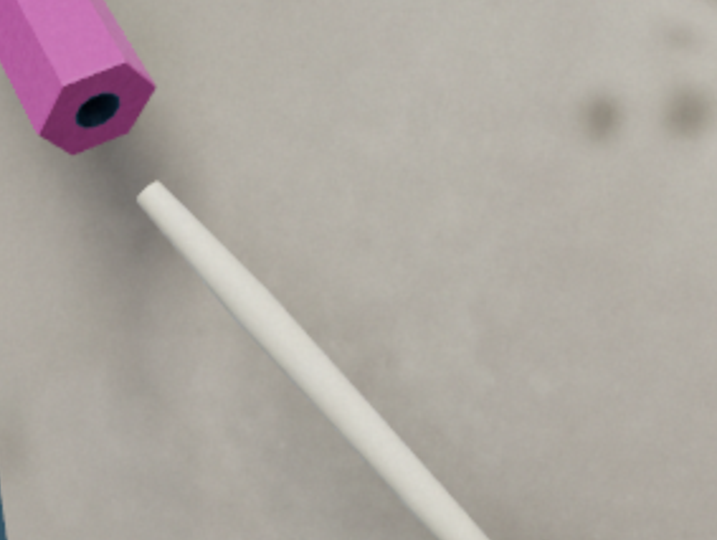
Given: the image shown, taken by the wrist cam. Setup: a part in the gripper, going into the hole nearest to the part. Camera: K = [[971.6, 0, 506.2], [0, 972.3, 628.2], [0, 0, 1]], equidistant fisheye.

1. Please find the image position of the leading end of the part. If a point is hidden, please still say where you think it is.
(144, 188)
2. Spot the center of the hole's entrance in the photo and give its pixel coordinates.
(97, 110)
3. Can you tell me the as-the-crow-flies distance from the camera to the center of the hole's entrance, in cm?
12.7 cm
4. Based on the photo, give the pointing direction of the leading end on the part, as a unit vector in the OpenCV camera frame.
[-0.62, -0.68, -0.40]
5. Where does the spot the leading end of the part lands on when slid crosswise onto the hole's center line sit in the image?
(154, 210)
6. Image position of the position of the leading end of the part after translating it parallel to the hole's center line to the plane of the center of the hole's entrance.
(87, 87)
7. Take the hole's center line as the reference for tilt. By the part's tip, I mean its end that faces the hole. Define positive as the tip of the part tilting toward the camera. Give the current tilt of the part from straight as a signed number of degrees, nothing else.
23
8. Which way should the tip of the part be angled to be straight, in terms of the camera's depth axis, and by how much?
Away from the camera, 23°
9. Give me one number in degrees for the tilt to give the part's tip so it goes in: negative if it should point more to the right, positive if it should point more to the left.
-12°
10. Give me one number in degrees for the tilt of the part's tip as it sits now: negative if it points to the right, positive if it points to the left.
+12°
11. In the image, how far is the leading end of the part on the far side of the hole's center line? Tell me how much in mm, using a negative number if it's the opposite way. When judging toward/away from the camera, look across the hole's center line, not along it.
-5.1
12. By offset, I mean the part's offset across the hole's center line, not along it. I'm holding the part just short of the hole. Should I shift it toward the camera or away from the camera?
I should shift it away from the camera.
